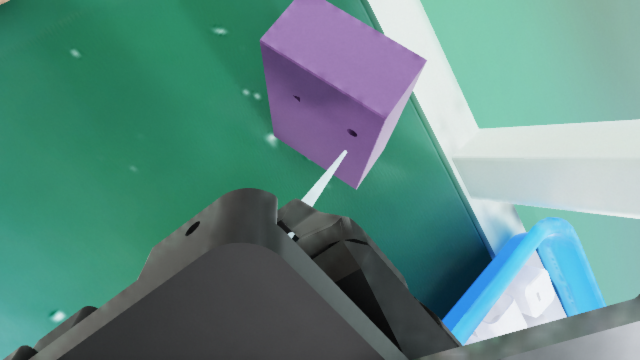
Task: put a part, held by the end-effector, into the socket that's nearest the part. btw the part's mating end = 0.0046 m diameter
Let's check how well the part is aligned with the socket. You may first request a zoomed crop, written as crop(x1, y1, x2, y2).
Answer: crop(280, 100, 410, 230)
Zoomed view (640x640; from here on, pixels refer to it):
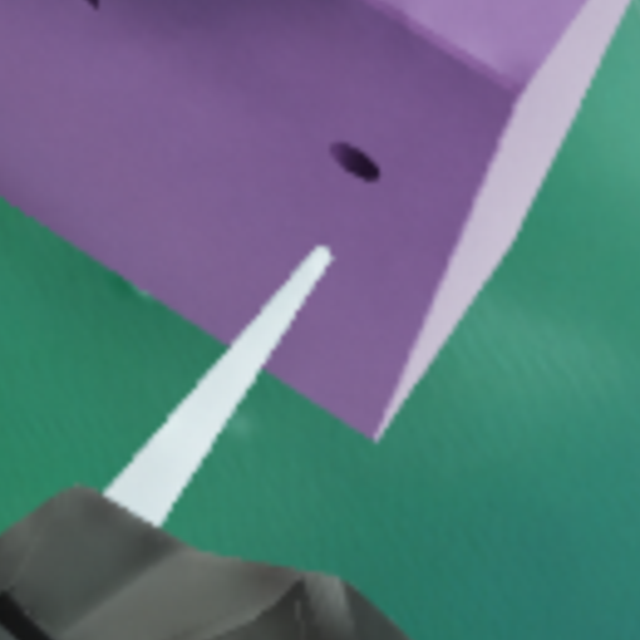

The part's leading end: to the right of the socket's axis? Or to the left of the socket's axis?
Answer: right

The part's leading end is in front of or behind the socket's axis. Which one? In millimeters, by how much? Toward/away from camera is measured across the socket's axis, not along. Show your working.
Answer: Leading end at [323, 252], socket at [354, 161]
Gap along the axis ≈ 10.3 mm
Pushed straight in, it lands at [390, 159]
Its miss has a component of 22.2 px toward the viewer
Scale that way ≈ 4.77 px/mm
Offset = 22.2 / 4.77 = 4.7 mm
=> 4.7 mm in front

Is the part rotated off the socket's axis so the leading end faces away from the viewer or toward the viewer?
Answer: away
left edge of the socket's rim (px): [329, 143]
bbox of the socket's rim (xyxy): [329, 141, 380, 181]
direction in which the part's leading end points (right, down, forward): [0.54, -0.72, 0.45]
